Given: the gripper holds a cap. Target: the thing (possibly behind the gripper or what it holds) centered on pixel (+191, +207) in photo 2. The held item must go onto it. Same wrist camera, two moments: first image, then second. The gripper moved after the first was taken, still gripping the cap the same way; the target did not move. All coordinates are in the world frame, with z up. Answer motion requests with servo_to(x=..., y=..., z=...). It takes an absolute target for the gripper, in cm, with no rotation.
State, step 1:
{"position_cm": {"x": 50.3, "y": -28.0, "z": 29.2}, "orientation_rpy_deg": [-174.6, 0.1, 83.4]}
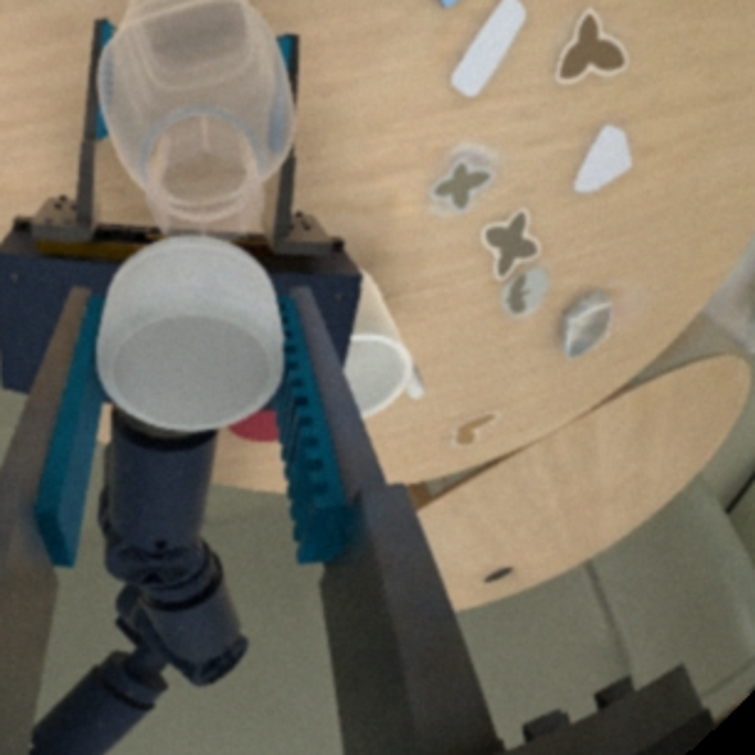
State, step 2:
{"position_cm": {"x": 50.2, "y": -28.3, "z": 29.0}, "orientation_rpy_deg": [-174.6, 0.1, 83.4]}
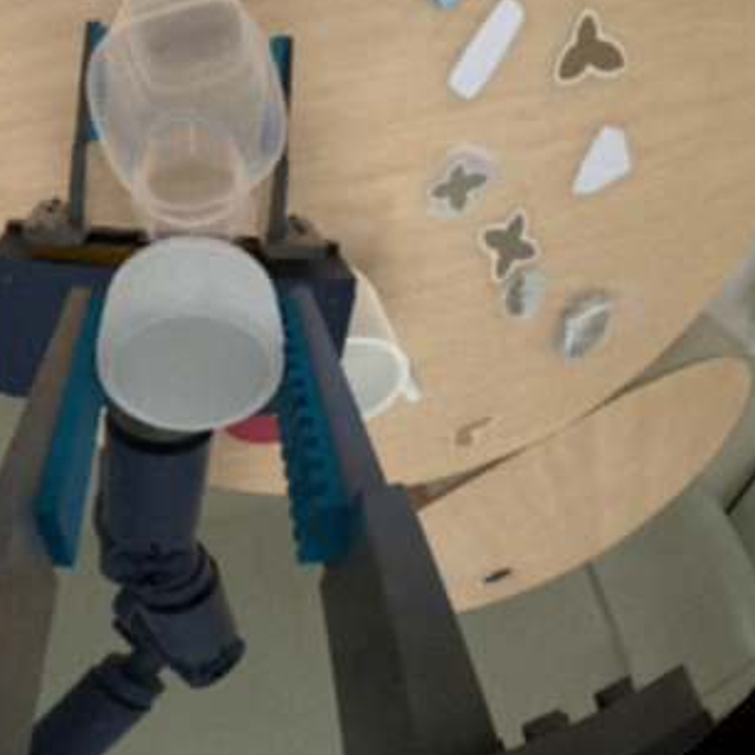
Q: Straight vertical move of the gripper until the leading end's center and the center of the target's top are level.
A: servo_to(x=50.2, y=-28.3, z=26.6)

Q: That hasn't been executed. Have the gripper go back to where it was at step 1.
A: servo_to(x=50.3, y=-28.0, z=29.2)
